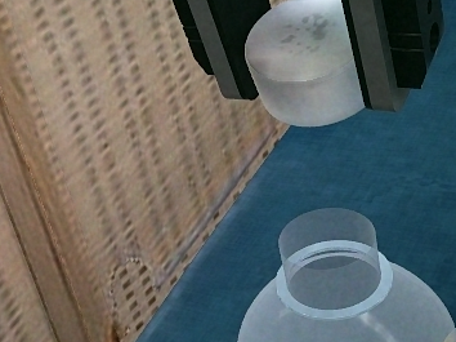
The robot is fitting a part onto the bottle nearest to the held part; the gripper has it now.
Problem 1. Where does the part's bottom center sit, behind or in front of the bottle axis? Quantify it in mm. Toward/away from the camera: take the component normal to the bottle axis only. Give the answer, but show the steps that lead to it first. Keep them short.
Bottom at (322, 79), bottle at (333, 277)
Gap along the axis ≈ 59.9 mm
Pushed straight on, it lands at (351, 270)
Its miss has a component of 3.7 px away from the viewer
Scale that way ≈ 2.48 px/mm
Offset = 3.7 / 2.48 = 1.5 mm
So: Behind, 1.5 mm

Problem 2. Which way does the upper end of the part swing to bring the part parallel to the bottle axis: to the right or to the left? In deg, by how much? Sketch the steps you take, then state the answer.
Bottom at (322, 79)
10 mm back along its center line: (312, 49)
If it were straight, that would be at (316, 42)
The difference has a component of 5.4 px to the left
At about 4.43 px/mm, that's 5.4 / 4.43 = 1.2 mm
Its upper end leans asin(1.2 / 10) = 7° that way, so its bottom points to the right
So: Right, 7 degrees

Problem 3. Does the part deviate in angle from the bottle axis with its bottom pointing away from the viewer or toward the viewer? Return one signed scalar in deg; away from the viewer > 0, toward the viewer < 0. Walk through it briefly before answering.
If it were straight, the part would be seen about 60° from end-on
It's seen about 47° from end-on
Its upper end leans 60 - 47 = 13° toward the viewer, so its bottom points away from the viewer
So: 13

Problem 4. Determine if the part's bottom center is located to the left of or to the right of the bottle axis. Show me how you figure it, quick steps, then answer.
Bottom at (322, 79), bottle at (333, 277)
Gap along the axis ≈ 59.9 mm
Pushed straight on, it lands at (351, 270)
Its miss has a component of 19.2 px to the right
Scale that way ≈ 3.8 px/mm
Offset = 19.2 / 3.8 = 5.1 mm
So: Right
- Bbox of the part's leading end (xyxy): [260, 35, 386, 127]
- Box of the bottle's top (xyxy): [275, 239, 392, 317]
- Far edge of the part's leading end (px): (313, 38)
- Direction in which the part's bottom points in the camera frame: [0.36, 0.64, 0.68]
